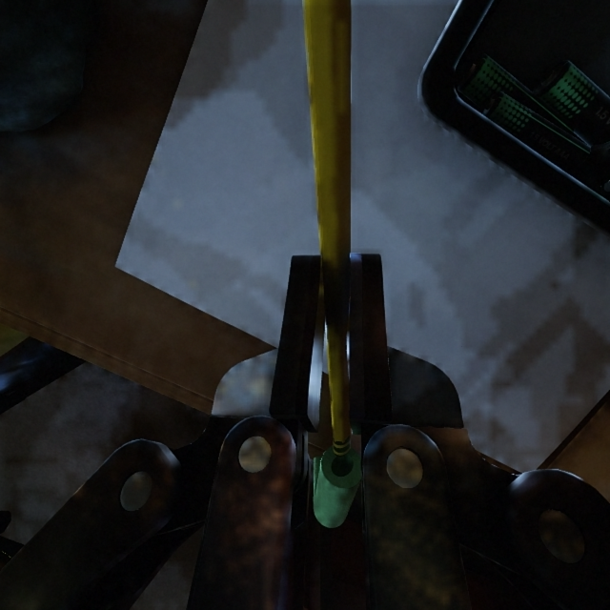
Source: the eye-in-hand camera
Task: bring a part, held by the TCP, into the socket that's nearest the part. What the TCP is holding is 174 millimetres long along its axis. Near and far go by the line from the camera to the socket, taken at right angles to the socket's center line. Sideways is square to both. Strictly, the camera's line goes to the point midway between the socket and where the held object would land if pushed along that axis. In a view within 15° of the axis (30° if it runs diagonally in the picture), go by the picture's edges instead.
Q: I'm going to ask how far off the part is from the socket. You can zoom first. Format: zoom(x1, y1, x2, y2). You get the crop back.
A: zoom(280, 400, 380, 500)
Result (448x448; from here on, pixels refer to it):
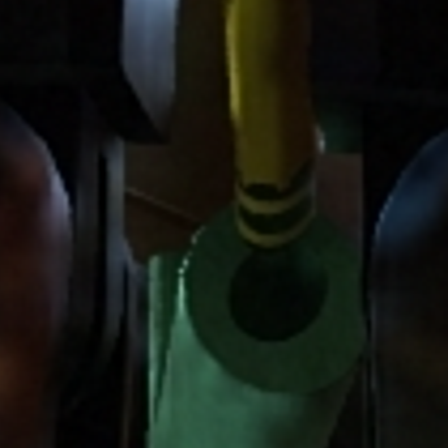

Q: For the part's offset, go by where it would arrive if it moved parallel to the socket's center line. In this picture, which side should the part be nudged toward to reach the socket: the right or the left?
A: It should be nudged toward the right.

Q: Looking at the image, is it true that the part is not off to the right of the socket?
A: Yes

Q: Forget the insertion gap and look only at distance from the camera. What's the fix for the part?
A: Move it toward the camera.

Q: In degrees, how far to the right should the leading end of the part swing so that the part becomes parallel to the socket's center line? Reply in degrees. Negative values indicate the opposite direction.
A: -8

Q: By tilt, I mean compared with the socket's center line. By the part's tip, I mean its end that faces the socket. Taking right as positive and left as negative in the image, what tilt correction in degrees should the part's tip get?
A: -8°
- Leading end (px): [280, 224]
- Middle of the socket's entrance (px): [278, 290]
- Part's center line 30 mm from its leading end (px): [274, 59]
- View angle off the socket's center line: 24 degrees
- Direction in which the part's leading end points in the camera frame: [0.09, 0.78, 0.62]
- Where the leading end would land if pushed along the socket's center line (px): [277, 234]
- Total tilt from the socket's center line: 8 degrees
